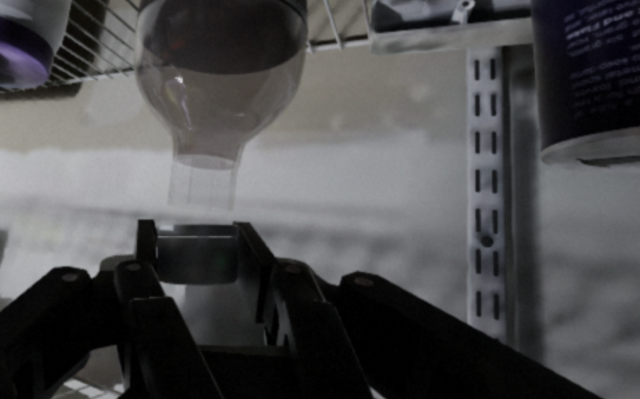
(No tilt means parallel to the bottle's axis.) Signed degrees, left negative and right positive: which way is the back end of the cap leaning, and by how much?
+8°
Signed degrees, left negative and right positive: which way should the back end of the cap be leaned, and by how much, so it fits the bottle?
-8°
